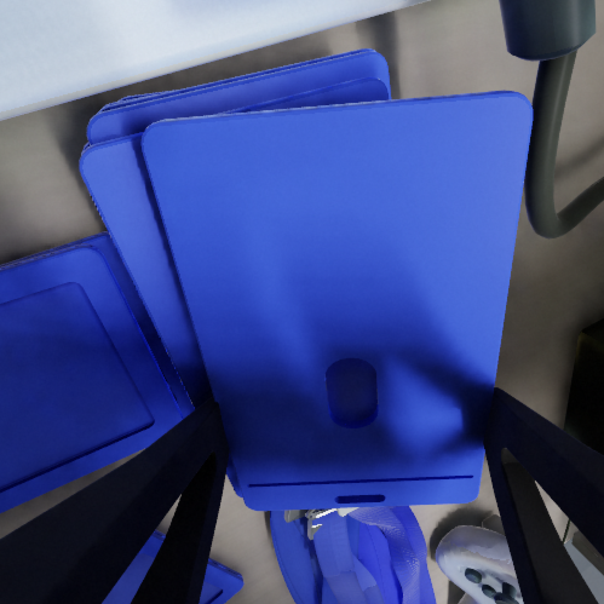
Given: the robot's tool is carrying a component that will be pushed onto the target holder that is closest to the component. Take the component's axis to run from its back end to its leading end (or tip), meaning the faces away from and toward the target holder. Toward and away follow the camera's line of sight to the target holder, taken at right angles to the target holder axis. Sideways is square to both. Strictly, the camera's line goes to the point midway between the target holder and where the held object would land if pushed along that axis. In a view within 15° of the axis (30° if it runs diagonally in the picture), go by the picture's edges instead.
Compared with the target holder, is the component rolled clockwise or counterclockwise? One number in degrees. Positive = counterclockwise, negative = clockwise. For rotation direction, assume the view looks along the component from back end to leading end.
-6

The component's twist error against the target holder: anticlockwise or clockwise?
The twist error is clockwise.

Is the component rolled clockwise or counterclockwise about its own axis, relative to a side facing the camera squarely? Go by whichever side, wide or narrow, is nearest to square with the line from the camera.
Counterclockwise

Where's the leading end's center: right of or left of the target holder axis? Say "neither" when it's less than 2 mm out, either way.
Right

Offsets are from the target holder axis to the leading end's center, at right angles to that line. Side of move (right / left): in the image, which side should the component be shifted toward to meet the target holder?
Left

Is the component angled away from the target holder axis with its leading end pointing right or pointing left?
Right

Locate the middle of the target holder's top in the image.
(302, 322)

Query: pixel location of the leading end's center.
(349, 351)

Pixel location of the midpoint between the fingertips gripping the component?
(353, 409)

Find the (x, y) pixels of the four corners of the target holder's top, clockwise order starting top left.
(65, 151), (388, 71), (421, 408), (239, 505)

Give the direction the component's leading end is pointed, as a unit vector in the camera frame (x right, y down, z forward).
[0.01, -0.50, 0.87]

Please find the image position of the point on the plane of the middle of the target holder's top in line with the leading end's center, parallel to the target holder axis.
(318, 317)
